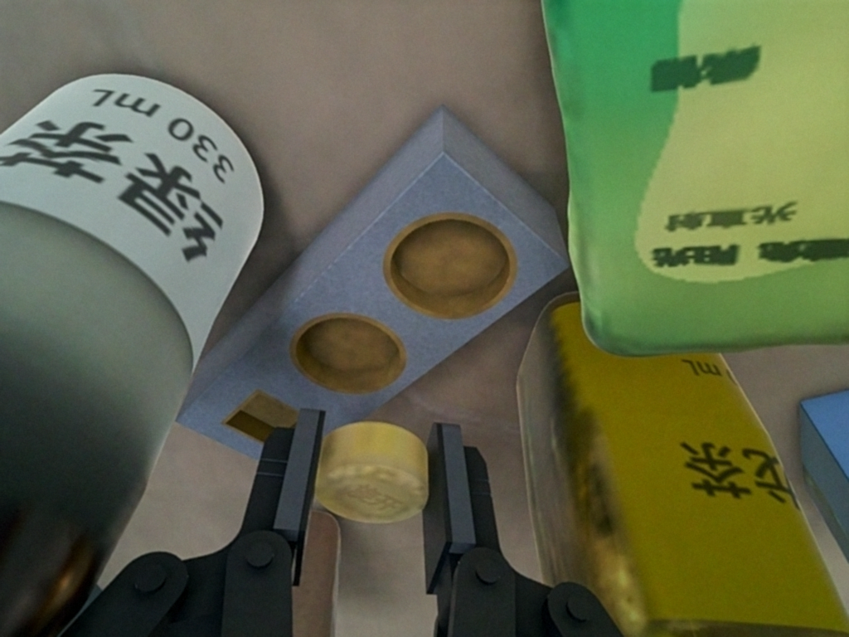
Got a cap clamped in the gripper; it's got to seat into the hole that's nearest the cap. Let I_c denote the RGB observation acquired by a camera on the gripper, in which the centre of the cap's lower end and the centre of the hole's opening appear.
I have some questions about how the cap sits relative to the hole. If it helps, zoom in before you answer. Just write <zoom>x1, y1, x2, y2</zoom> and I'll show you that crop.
<zoom>220, 210, 520, 510</zoom>
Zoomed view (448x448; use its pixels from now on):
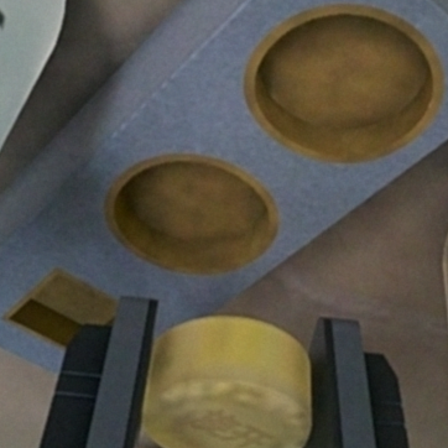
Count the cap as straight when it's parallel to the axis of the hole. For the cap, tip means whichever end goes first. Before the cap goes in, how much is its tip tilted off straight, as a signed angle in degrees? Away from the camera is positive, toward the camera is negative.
-2°
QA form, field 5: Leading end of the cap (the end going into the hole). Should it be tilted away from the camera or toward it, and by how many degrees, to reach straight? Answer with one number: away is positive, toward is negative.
2°
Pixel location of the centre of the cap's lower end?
(229, 360)
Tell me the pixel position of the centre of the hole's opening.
(191, 218)
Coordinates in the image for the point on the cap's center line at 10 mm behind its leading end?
(225, 408)
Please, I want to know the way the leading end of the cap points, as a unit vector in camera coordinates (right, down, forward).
[0.02, -0.69, 0.72]
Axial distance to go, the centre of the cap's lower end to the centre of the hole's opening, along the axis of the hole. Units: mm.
35.4 mm
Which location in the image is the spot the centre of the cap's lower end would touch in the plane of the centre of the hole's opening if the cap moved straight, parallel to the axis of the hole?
(244, 224)
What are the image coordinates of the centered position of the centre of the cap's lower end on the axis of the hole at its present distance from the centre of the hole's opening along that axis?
(168, 354)
